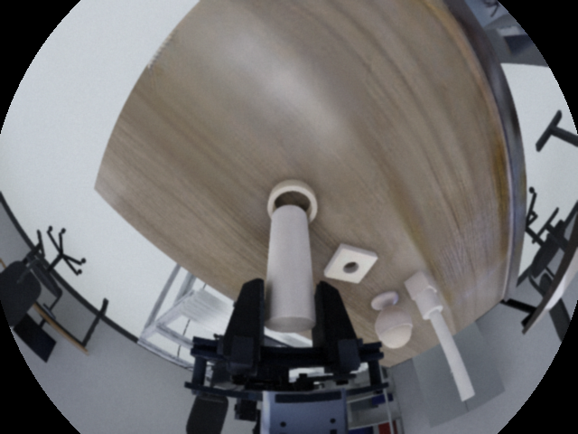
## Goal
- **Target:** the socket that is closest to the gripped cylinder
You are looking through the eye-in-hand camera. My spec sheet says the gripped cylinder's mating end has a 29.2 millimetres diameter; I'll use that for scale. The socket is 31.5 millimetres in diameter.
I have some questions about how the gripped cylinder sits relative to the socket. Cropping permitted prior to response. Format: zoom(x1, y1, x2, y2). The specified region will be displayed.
zoom(190, 180, 390, 380)
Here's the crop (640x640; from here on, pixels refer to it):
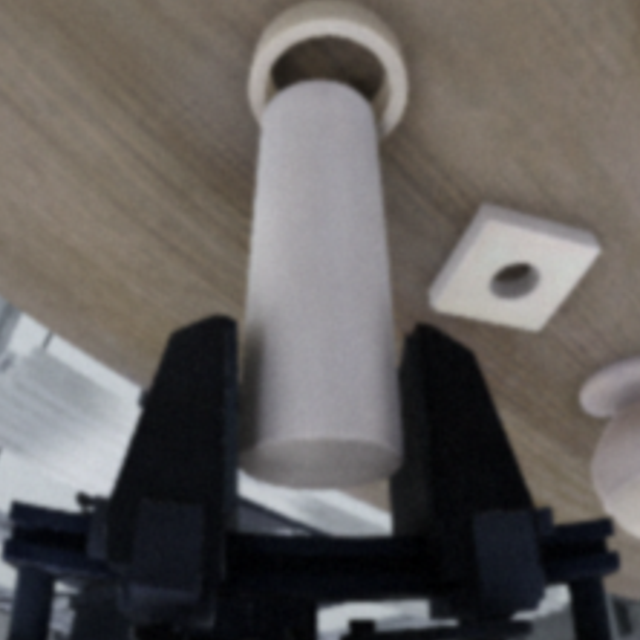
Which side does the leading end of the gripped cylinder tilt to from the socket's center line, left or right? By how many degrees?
Left, 1 degree
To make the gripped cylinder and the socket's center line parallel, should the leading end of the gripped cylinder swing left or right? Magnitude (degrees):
Right, 1 degree
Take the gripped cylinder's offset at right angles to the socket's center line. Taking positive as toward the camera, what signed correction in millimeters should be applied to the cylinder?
+7.7 mm
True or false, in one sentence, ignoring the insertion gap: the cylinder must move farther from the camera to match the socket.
False, it must not move farther from the camera.
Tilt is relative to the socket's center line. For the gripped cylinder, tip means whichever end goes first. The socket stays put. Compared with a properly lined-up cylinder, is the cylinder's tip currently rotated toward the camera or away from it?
The tip is rotated 9° toward the camera.
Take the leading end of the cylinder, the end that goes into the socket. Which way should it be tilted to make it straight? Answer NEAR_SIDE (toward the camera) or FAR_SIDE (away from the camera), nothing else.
FAR_SIDE
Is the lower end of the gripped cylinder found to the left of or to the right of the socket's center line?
Left
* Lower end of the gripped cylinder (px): (318, 124)
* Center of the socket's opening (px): (328, 94)
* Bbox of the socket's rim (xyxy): [264, 35, 391, 147]
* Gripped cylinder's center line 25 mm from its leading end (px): (319, 195)
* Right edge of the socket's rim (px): (392, 94)
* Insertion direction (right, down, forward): [0.01, -0.52, 0.86]
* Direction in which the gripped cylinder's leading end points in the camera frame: [-0.01, -0.65, 0.76]
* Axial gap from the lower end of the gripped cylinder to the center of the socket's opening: 2.5 mm
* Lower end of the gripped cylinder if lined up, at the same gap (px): (328, 98)
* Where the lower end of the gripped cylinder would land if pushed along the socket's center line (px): (318, 119)
